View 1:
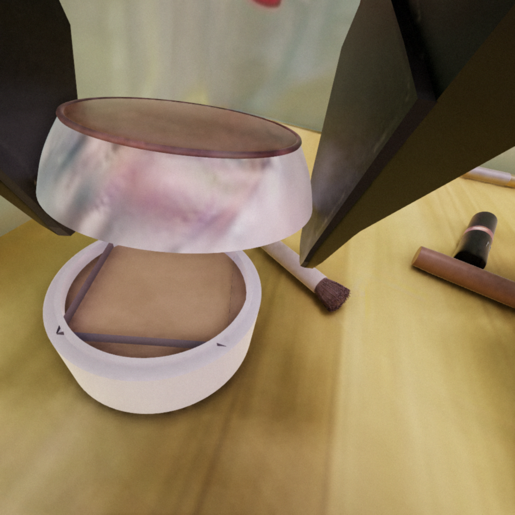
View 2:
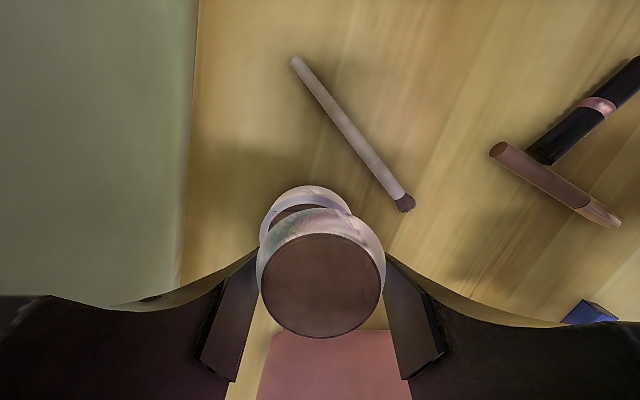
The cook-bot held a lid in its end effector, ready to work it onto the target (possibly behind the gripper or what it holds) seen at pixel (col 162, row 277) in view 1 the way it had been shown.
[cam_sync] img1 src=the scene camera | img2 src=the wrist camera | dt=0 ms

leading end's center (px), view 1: (189, 183)
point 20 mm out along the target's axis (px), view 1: (157, 234)
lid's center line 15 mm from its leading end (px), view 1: (190, 130)
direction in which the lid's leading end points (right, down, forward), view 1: [-0.15, 0.82, 0.55]
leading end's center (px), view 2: (320, 270)
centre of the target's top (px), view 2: (308, 243)
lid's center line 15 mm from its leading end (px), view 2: (320, 286)
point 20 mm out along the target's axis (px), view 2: (306, 259)
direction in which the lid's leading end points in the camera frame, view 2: [0.00, -0.23, 0.97]
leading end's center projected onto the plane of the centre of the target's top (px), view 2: (321, 237)
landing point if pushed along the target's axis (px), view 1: (191, 270)

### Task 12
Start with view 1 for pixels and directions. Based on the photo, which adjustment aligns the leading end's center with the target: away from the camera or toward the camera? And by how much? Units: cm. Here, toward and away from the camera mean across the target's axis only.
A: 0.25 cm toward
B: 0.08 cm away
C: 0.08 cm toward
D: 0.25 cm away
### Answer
A

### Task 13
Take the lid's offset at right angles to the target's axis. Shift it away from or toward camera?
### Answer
Toward

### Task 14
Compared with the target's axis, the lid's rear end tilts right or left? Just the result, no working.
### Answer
right

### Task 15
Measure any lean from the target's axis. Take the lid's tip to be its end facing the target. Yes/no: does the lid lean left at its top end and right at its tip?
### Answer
no

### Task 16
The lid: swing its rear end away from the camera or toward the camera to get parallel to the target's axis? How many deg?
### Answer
toward, 7°

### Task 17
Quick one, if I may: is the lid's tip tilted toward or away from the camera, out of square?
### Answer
Toward

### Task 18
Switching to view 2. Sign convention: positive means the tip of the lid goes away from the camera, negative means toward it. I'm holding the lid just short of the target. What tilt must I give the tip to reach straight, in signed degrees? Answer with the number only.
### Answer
-7
